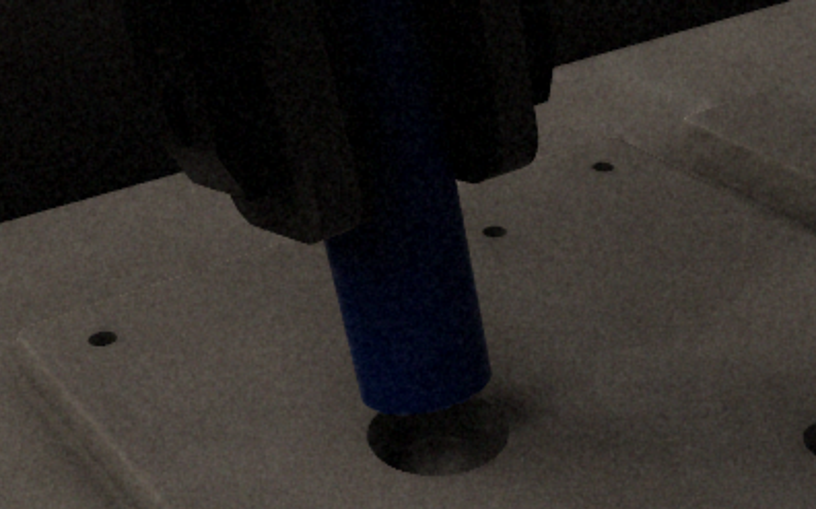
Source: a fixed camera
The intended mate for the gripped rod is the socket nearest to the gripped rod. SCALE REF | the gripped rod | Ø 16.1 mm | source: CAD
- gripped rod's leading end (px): [427, 387]
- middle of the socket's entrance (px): [438, 430]
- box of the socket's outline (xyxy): [368, 391, 508, 474]
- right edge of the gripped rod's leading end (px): [492, 375]
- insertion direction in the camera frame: [-0.02, 0.81, 0.59]
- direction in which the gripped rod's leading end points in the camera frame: [0.15, 0.89, 0.43]
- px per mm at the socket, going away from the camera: 4.8
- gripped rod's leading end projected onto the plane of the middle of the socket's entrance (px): [429, 424]
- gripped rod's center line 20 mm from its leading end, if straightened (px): [420, 240]
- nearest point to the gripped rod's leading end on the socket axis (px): [437, 393]
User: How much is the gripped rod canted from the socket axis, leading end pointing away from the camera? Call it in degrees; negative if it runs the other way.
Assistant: -11
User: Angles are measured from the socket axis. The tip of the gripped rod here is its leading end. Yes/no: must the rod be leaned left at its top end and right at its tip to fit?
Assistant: no
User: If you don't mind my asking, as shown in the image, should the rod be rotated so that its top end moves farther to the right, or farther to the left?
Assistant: Its top end should move 9° farther to the right.
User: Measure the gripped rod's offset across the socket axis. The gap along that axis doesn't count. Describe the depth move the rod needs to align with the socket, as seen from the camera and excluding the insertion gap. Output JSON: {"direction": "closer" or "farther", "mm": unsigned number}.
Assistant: {"direction": "closer", "mm": 1}
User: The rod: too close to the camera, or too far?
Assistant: Too far
